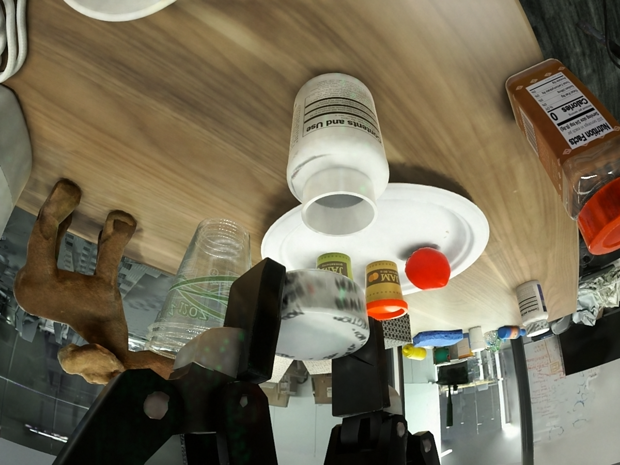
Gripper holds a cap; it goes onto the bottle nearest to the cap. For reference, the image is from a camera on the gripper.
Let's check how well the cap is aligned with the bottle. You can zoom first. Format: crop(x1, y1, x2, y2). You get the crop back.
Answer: crop(160, 100, 440, 380)
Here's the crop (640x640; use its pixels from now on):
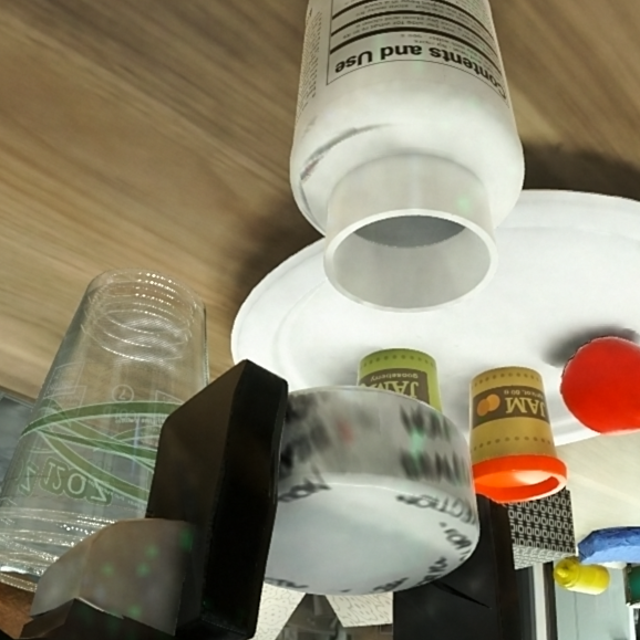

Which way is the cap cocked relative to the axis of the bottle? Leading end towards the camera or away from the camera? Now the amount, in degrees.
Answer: Away, 13°

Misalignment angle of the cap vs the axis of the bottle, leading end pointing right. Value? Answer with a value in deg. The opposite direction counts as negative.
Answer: -1

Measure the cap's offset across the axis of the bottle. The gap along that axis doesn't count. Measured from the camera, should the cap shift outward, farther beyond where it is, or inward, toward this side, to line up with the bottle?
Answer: Inward

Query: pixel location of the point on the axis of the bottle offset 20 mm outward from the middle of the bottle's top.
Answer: (414, 366)

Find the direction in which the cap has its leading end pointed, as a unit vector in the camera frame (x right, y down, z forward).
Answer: [0.01, -0.70, 0.72]

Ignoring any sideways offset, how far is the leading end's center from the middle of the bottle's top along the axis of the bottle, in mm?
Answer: 34 mm

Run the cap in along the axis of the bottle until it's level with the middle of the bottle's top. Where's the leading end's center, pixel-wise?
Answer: (349, 277)

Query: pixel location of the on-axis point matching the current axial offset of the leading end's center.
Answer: (416, 449)
